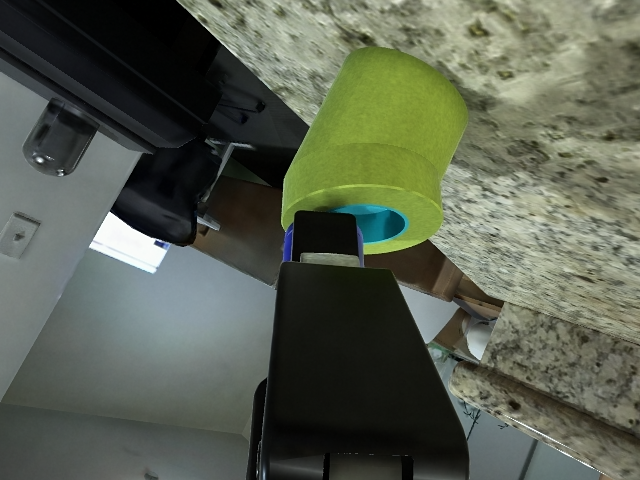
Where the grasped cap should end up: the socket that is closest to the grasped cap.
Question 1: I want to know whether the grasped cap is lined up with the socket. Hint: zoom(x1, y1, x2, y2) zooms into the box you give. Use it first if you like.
zoom(230, 50, 530, 350)
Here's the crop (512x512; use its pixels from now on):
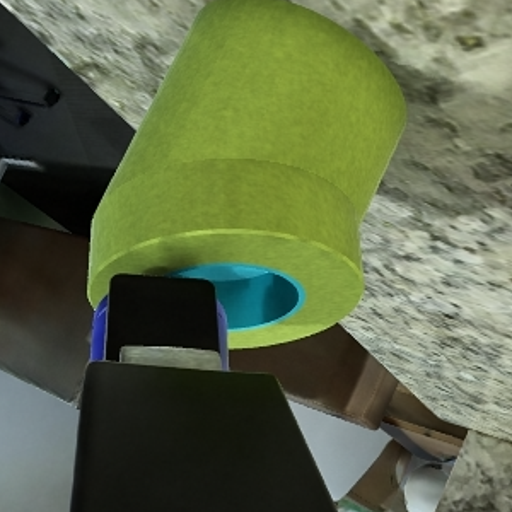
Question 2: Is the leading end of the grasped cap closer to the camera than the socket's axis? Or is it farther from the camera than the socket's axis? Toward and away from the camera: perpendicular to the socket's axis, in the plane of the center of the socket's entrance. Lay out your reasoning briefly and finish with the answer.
Leading end at [160, 324], socket at [223, 300]
Gap along the axis ≈ 8.0 mm
Pushed straight in, it lands at [160, 293]
Its miss has a component of 7.3 px closer to the camera
Scale that way ≈ 1.8 px/mm
Offset = 7.3 / 1.8 = 4.1 mm
Final answer: closer
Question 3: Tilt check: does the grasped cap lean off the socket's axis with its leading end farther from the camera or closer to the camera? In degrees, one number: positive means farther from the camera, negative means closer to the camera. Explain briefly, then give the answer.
If it were straight, the grasped cap would be seen about 67° from end-on
It's seen about 47° from end-on
Its tail end leans 67 - 47 = 20° closer to the camera, so its leading end points farther from the camera
Final answer: 20
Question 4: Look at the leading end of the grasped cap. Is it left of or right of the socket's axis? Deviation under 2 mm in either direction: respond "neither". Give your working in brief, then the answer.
Leading end at [160, 324], socket at [223, 300]
Gap along the axis ≈ 8.0 mm
Pushed straight in, it lands at [160, 293]
Its miss has a component of 62.9 px left
Scale that way ≈ 4.24 px/mm
Offset = 62.9 / 4.24 = 14.8 mm
Final answer: left
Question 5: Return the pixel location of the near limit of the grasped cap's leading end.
[157, 275]
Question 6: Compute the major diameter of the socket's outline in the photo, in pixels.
149
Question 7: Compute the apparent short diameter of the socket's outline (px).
63
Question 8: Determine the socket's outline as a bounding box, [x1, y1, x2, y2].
[149, 266, 298, 329]
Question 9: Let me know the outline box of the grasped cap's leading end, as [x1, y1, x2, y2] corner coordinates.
[93, 275, 227, 367]
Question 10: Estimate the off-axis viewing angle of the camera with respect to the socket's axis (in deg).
65
